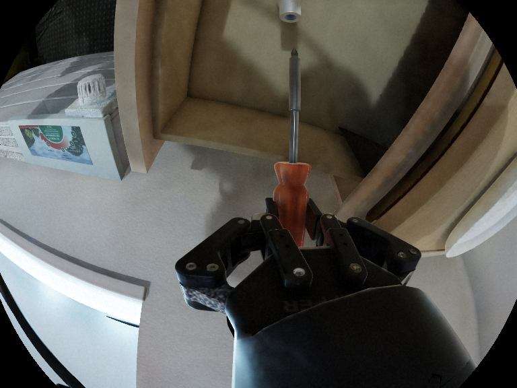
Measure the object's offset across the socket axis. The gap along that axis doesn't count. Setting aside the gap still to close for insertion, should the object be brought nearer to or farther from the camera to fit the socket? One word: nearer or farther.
nearer

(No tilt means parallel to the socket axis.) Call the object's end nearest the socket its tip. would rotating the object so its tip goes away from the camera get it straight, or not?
no

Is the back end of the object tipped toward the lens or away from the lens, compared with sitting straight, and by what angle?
Toward the lens, 4.0°

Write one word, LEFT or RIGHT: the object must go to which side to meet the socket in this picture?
LEFT
